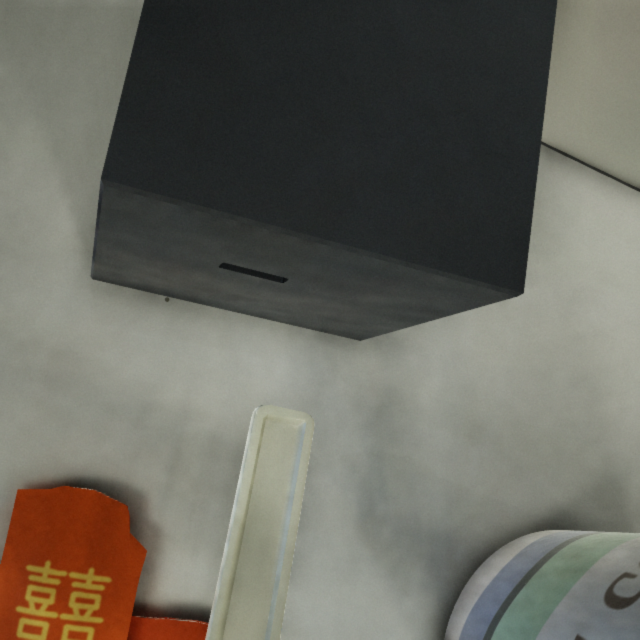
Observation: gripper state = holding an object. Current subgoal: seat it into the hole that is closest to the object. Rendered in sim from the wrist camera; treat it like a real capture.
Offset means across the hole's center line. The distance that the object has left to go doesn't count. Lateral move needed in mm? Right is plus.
-8.9 mm

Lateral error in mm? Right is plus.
8.9 mm

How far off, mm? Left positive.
-8.9 mm

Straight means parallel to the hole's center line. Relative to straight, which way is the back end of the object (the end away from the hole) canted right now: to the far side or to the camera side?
Camera side

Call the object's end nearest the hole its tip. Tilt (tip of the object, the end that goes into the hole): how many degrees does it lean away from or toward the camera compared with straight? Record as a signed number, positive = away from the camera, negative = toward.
3°

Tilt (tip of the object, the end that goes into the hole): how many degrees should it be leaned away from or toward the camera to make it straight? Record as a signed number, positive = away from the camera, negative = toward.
-3°

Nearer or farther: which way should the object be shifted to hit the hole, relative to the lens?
Farther

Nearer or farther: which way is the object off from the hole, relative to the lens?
Nearer
